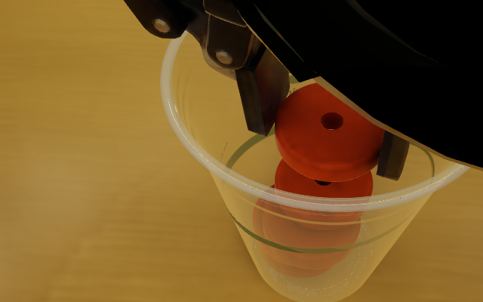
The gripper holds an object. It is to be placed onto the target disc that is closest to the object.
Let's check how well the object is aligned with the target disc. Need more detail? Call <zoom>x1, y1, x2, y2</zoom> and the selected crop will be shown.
<zoom>180, 50, 420, 290</zoom>
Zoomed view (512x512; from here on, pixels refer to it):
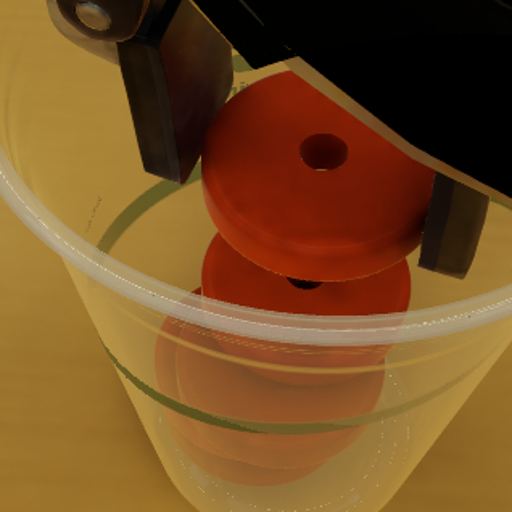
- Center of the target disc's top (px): (306, 271)
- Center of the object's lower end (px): (320, 187)
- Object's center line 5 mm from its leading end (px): (322, 168)
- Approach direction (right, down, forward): [0.05, 0.61, 0.79]
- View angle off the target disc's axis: 35 deg
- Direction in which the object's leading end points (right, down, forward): [0.06, 0.60, 0.80]
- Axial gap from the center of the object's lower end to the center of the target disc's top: 28 mm
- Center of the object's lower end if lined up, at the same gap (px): (316, 171)
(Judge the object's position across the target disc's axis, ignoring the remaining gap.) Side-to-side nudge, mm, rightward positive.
-1 mm
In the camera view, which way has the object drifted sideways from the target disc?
To the right
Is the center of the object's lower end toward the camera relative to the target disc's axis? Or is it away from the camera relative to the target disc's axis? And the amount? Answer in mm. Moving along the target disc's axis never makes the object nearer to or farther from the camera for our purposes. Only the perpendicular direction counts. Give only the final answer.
Toward, 3 mm
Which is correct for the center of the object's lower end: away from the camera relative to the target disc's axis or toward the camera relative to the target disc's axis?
Toward
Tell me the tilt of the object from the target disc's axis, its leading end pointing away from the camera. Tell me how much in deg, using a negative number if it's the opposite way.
1
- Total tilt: 1 deg
